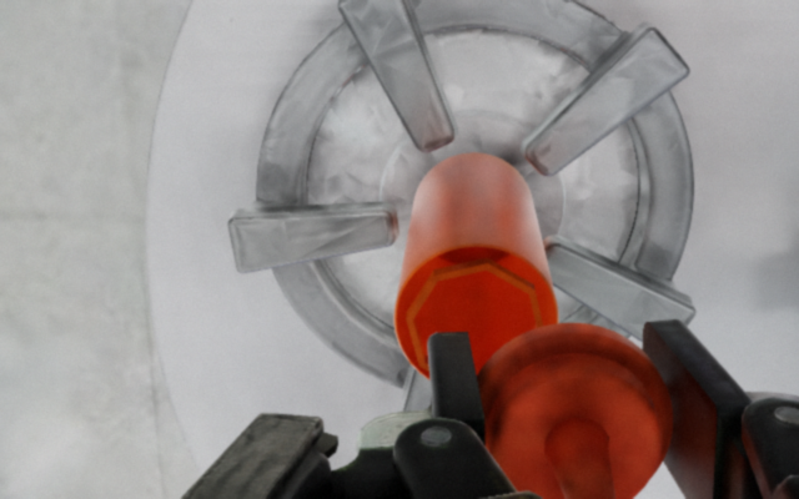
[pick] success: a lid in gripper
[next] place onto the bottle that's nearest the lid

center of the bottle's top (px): [476, 329]
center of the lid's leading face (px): [565, 414]
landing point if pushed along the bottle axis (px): [547, 338]
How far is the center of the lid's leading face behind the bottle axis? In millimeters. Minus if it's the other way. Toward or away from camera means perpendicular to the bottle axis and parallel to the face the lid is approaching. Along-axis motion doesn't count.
4.3
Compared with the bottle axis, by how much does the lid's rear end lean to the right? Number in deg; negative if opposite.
4
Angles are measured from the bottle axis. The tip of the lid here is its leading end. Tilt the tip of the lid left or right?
Right
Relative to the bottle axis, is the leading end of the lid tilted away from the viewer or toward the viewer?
away
